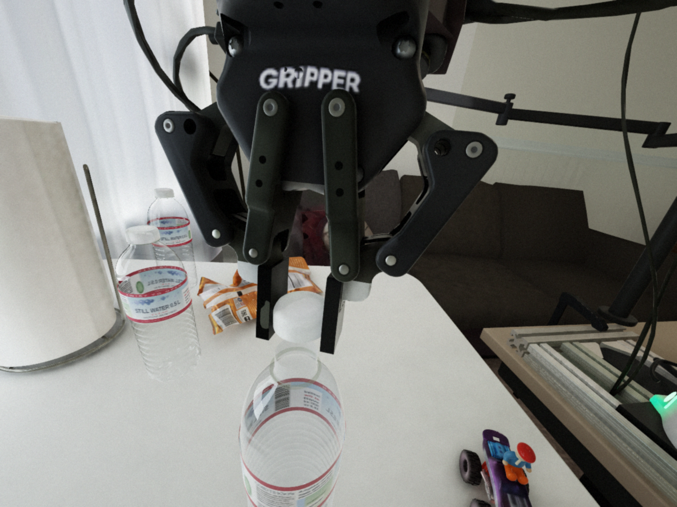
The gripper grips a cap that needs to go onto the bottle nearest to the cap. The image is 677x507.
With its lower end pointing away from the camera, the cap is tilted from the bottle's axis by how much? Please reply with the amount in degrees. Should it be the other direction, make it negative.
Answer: +0.9
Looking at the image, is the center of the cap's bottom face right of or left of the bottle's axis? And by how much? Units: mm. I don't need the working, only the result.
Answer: Right, 1.9 mm
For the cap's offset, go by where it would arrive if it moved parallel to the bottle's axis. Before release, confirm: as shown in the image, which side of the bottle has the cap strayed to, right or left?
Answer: Right
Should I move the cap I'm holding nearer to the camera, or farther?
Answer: I should move it nearer.
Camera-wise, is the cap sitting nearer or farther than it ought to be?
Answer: farther
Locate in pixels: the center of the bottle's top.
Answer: x=296, y=351
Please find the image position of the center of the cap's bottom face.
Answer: x=301, y=323
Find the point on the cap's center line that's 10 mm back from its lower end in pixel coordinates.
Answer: x=302, y=307
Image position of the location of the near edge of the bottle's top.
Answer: x=295, y=369
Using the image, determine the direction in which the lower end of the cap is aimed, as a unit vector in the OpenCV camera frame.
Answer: [-0.08, 0.91, 0.41]
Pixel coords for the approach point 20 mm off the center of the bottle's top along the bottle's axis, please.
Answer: x=297, y=320
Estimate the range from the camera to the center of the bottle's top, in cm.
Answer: 14.3 cm
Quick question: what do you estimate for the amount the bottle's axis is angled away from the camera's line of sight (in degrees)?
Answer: 44.9 deg
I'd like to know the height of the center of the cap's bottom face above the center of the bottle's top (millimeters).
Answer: 15.2 mm
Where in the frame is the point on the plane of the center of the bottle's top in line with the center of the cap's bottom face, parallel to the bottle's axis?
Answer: x=300, y=345
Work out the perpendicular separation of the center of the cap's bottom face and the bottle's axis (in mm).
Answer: 4.4 mm
